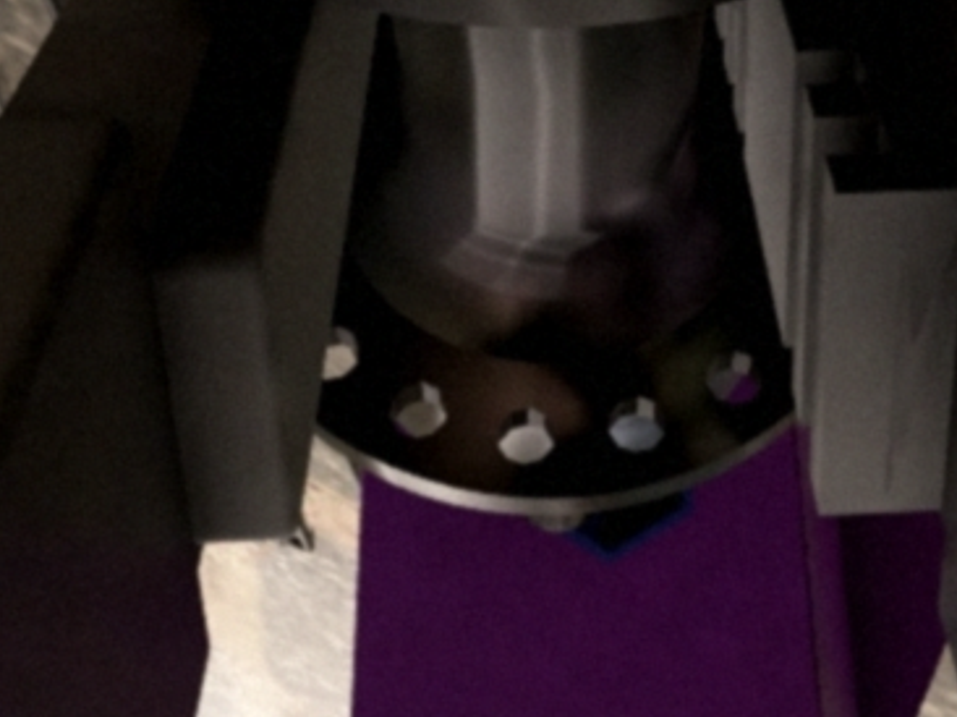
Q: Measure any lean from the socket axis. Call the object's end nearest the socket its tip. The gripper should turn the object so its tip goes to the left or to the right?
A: So the tip goes to the right.
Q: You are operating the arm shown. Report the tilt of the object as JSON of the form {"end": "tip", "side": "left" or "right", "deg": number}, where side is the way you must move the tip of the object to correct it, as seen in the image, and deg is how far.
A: {"end": "tip", "side": "right", "deg": 14}
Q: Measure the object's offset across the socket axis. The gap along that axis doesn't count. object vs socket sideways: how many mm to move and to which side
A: 2.6 mm, right
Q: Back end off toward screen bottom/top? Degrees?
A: Toward screen top, 6°
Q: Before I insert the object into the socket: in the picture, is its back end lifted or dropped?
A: Lifted
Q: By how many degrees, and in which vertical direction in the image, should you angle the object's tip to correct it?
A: 6° up
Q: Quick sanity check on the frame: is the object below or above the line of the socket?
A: Below
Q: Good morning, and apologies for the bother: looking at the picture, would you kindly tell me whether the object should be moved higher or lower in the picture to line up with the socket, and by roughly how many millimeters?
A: Higher, by 4.5 mm
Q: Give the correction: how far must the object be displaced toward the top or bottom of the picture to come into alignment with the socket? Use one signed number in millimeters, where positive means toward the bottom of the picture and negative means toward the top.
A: -4.5 mm
